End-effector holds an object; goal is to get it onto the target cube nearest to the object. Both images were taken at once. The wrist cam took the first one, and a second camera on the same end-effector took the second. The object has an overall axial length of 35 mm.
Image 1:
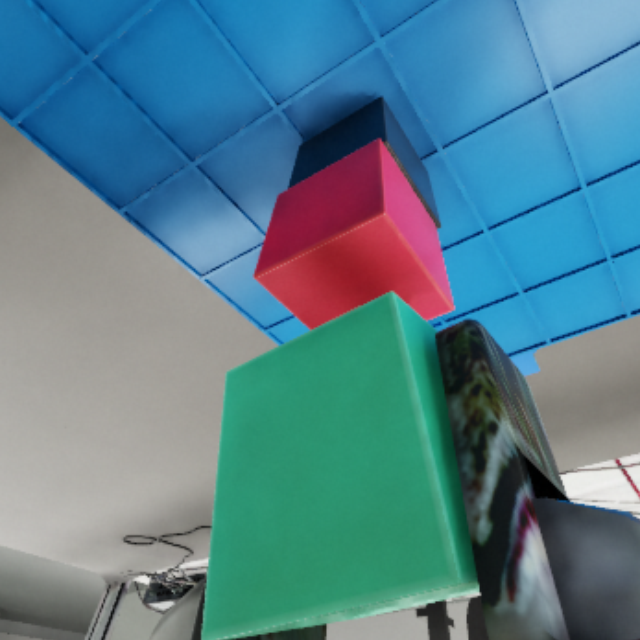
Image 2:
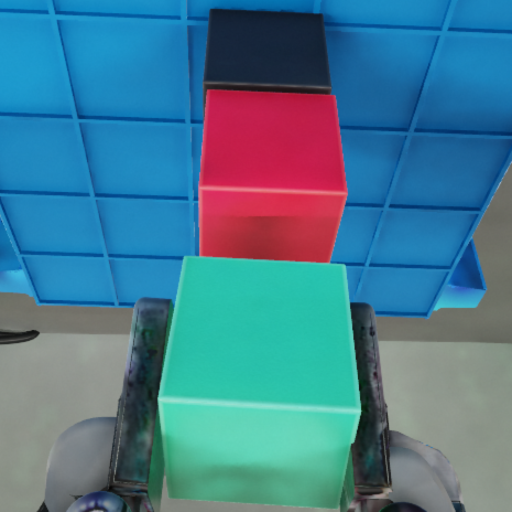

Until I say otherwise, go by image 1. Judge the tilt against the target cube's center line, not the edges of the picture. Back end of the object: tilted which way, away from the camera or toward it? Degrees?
Away from the camera, 8°
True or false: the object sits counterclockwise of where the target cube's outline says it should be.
True.
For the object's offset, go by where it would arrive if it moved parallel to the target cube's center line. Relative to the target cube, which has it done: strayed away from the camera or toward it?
toward
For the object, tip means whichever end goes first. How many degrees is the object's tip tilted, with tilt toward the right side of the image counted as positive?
-8°
